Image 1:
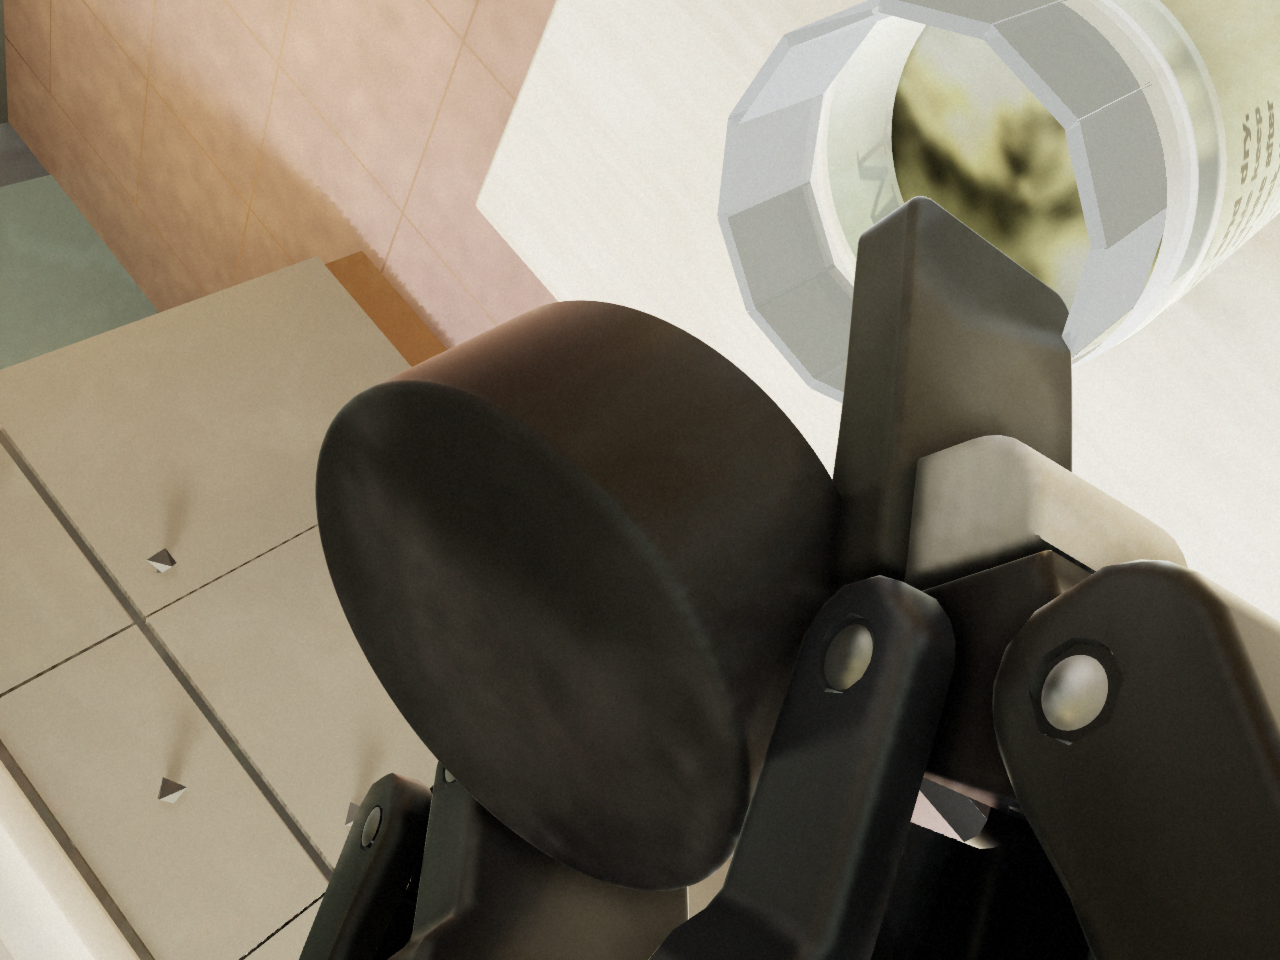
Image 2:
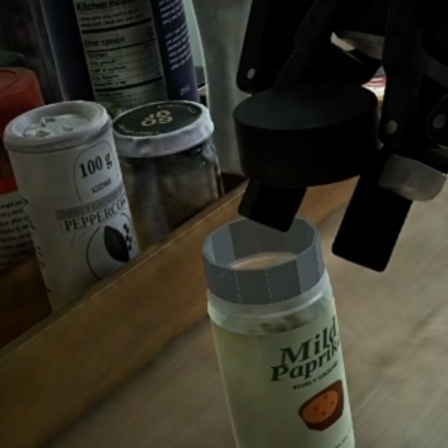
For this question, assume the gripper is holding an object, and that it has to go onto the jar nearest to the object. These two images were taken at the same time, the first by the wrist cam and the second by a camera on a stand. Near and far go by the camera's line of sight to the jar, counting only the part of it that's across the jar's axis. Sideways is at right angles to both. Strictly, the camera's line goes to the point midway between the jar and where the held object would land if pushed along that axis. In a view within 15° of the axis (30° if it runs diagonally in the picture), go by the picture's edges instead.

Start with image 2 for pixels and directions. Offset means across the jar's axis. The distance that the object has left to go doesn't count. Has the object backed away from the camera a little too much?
No

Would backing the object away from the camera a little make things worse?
No

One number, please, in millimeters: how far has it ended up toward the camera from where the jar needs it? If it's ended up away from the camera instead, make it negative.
+6 mm

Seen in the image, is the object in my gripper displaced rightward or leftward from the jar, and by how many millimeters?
Rightward, 22 mm

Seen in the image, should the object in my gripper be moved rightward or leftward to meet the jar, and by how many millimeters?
Leftward, 22 mm

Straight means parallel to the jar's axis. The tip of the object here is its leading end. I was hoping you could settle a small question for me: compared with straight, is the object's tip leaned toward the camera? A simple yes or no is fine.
Yes
